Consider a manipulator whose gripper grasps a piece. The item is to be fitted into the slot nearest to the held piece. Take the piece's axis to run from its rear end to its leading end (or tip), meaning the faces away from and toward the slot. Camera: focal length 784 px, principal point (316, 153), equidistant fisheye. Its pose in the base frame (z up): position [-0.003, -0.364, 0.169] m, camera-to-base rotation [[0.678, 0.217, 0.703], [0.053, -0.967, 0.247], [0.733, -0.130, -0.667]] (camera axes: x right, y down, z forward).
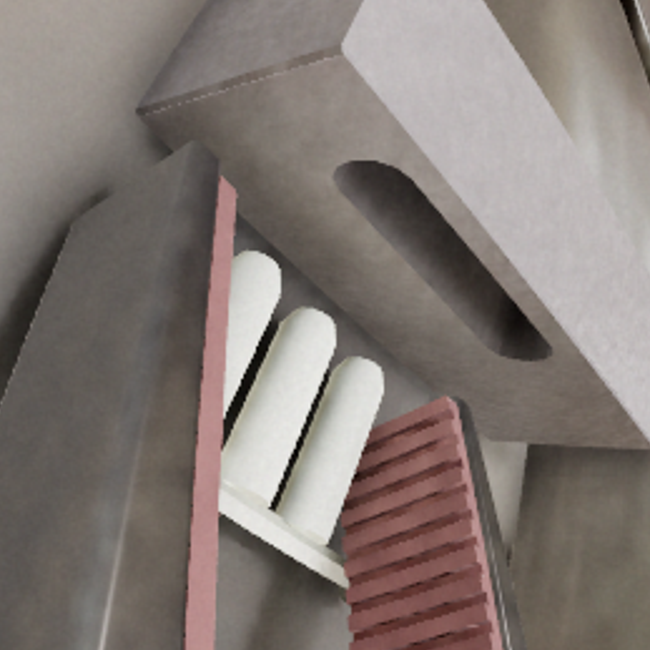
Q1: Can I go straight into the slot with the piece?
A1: No. Tilt the piece's rear end 5.6° away from the camera, pivoting on its leading end. Move the piece 21 mm right and 6 mm toward the camera. Then guide it straight in.

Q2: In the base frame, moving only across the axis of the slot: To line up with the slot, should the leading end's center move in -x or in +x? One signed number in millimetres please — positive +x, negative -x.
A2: 9

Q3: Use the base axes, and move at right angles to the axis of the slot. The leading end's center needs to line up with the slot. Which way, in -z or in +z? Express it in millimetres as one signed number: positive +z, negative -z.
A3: 19

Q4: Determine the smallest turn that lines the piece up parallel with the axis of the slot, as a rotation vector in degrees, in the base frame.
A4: [4, -2, 4]

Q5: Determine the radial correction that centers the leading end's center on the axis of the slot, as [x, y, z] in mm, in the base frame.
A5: [9.0, -4.7, 19.1]

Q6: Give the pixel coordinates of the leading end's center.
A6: (287, 292)

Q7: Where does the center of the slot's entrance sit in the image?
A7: (455, 276)

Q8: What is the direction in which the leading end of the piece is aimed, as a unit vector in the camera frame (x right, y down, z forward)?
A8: [0.34, -0.70, 0.62]

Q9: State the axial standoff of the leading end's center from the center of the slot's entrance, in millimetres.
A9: 9 mm

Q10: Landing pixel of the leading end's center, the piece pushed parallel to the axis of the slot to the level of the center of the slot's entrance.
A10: (310, 242)
